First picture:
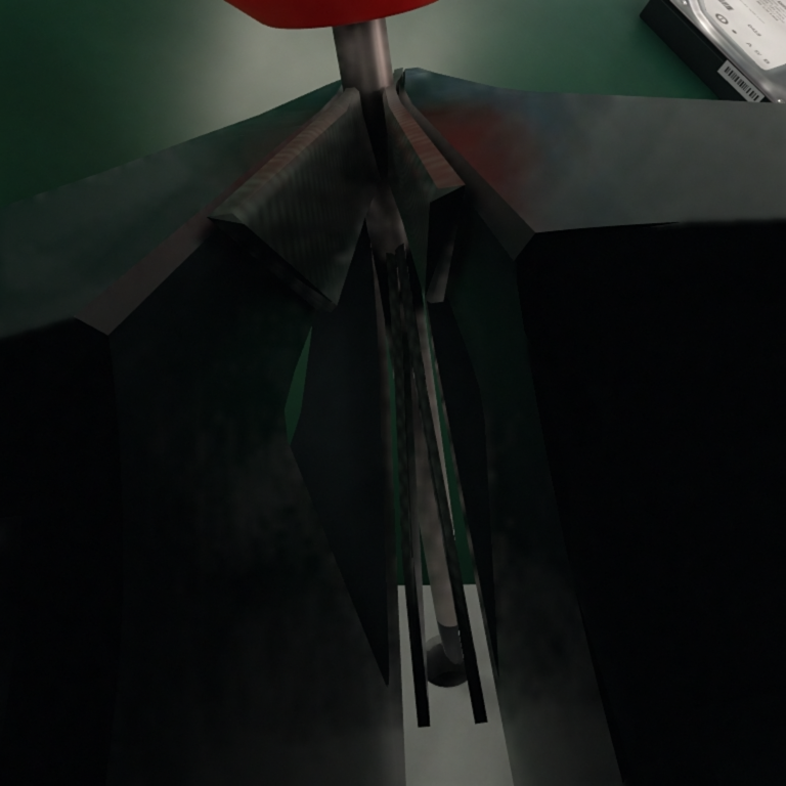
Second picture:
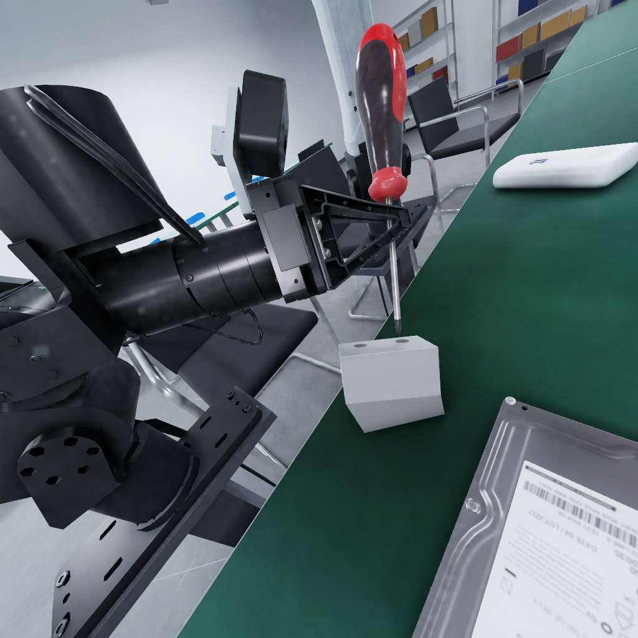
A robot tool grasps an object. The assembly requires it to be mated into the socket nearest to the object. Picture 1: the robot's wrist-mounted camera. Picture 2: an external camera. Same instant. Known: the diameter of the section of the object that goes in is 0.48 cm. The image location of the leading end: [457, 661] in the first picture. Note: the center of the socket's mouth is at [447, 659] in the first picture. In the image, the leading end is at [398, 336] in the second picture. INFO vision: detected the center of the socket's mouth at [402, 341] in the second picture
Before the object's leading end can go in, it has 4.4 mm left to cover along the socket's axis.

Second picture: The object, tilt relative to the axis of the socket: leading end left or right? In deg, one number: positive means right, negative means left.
-1
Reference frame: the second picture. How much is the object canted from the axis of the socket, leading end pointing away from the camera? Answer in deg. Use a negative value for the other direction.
-1
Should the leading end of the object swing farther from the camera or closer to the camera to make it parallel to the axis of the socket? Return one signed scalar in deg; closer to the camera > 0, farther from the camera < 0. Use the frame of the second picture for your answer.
-1
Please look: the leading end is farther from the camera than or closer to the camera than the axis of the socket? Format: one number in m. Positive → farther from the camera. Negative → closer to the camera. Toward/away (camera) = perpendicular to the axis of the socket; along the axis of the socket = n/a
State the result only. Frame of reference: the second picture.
-0.003
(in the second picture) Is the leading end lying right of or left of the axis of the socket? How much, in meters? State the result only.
0.002 m left
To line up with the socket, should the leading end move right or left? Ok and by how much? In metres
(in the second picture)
0.002 m right
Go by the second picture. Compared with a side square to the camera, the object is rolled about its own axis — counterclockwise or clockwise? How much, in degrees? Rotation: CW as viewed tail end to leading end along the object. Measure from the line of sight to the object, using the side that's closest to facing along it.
Unclear from this view: somewhere between 19° clockwise and 53° counterclockwise. A closer look or another angle would help.
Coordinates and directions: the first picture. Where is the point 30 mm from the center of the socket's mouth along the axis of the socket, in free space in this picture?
[431, 553]
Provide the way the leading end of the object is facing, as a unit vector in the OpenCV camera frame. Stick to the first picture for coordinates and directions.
[0.14, 0.79, 0.60]
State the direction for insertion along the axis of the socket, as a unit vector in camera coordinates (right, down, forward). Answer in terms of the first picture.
[0.13, 0.78, 0.61]
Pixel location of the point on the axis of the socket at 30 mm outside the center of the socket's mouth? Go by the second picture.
[399, 303]
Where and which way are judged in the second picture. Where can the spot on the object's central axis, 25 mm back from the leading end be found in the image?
[396, 304]
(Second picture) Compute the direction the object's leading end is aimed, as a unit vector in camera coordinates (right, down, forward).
[0.10, 0.99, 0.12]
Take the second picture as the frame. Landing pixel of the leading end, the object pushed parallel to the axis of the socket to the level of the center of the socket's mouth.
[399, 342]
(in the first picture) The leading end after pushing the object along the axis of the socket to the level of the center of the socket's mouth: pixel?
[459, 675]
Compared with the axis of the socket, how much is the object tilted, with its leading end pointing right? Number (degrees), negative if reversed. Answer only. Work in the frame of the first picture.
1
